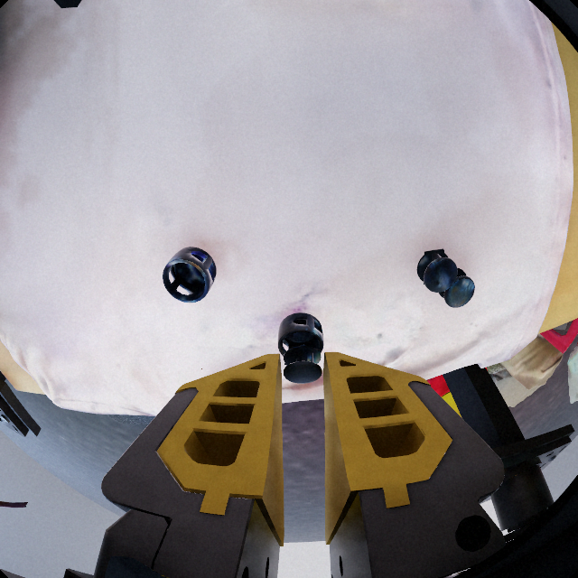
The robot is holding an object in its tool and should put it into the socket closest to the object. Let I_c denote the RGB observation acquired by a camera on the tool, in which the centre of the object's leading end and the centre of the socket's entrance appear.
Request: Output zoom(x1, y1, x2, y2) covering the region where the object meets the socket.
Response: zoom(250, 300, 350, 400)
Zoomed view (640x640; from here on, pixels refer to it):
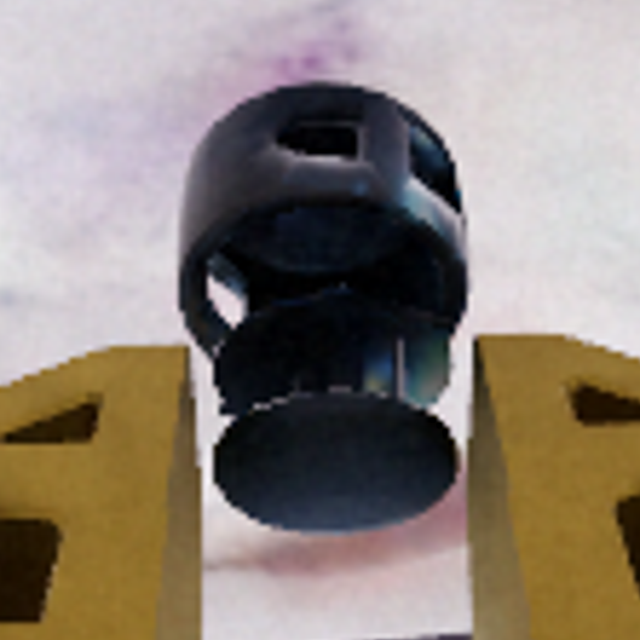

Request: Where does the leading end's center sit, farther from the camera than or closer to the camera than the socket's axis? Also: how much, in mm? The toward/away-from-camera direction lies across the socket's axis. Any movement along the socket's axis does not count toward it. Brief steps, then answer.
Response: Leading end at [332, 360], socket at [323, 303]
Gap along the axis ≈ 1.9 mm
Pushed straight in, it lands at [332, 337]
Its miss has a component of 33.8 px farther from the camera
Scale that way ≈ 13.03 px/mm
Offset = 33.8 / 13.03 = 2.6 mm
Answer: 2.6 mm farther

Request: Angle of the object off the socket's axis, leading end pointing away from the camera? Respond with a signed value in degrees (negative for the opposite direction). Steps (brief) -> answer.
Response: Leading end at [332, 360]
10 mm back along its center line: [336, 519]
If it were straight, that would be at [335, 497]
The difference has a component of 24.9 px farther from the camera
At about 12.46 px/mm, that's 24.9 / 12.46 = 2.0 mm
Its tail end leans asin(2.0 / 10) = 12° that way, so its leading end points closer to the camera
Answer: -12

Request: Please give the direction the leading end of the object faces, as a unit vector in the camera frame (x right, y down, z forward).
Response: [0.01, -0.67, 0.74]

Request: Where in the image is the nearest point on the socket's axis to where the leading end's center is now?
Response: [324, 327]
